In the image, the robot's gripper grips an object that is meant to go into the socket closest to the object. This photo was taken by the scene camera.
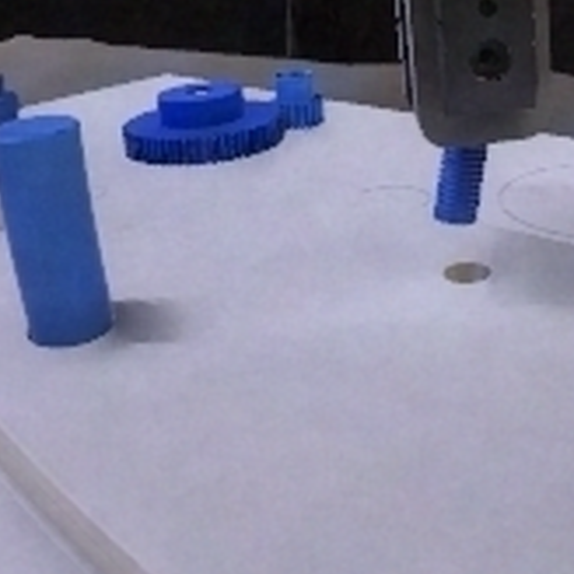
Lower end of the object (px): [454, 218]
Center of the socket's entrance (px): [467, 272]
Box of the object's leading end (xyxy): [431, 211, 476, 226]
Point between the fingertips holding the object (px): [471, 81]
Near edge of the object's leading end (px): [454, 225]
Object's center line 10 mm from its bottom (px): [462, 165]
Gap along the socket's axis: 11 mm
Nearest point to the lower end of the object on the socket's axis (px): [465, 217]
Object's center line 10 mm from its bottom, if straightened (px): [452, 165]
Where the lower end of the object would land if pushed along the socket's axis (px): [456, 273]
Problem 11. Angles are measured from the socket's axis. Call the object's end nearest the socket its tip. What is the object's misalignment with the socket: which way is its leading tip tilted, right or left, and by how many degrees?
Left, 10 degrees
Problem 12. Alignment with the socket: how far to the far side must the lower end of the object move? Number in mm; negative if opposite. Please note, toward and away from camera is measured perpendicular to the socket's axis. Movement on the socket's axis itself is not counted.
1
